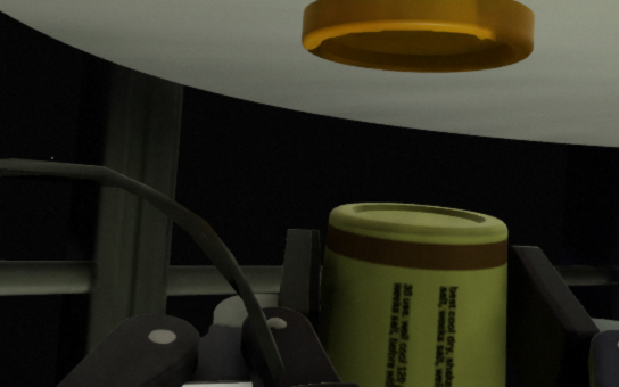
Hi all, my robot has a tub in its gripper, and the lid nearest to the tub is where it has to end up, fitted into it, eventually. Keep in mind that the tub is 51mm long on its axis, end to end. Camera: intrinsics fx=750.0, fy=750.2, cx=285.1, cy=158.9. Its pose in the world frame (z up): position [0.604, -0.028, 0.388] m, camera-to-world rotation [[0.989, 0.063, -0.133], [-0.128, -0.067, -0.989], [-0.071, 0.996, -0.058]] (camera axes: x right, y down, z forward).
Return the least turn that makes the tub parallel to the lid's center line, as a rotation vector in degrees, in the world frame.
[-7, 0, 0]
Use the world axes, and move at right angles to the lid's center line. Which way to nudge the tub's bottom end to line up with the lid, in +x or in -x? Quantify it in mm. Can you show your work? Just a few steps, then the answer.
Move right ≈ -2.8 mm, along [1.00, 0.04, 0.00]
Move away from the camera ≈ 3.6 mm, along [0.04, -1.00, 0.00]
x: -2.8 × 1.0 + 3.6 × 0.04 = -2.7 mm
Final answer: 2.7 mm -x
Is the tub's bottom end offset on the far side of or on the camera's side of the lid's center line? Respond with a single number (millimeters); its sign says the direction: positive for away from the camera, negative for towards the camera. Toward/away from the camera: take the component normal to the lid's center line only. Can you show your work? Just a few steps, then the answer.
Leading end at (417, 213), lid at (414, 51)
Gap along the axis ≈ 35.8 mm
Pushed straight in, it lands at (427, 48)
Its miss has a component of 3.5 px towards the camera
Scale that way ≈ 0.97 px/mm
Offset = 3.5 / 0.97 = 3.6 mm
Final answer: -3.6
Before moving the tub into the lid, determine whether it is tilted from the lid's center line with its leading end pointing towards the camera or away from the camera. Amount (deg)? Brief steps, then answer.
If it were straight, the tub would be seen about 90° from end-on
It's seen about 97° from end-on
Its tail end leans 97 - 90 = 7° away from the camera, so its leading end points towards the camera
Final answer: 7° towards
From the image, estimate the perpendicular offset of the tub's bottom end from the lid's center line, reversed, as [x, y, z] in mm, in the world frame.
[-2.6, -3.7, 0.0]
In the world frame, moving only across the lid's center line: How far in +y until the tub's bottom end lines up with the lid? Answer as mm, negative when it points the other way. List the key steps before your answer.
Move right ≈ -2.8 mm, along [1.00, 0.04, 0.00]
Move away from the camera ≈ 3.6 mm, along [0.04, -1.00, 0.00]
y: -2.8 × 0.04 + 3.6 × -1.0 = -3.7 mm
Final answer: -3.7
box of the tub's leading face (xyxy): [330, 201, 507, 228]
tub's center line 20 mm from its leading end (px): (411, 304)
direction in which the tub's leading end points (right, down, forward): [0.05, -1.00, -0.07]
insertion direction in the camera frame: [0.07, -1.00, 0.06]
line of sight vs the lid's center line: 78°
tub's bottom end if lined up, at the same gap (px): (404, 212)
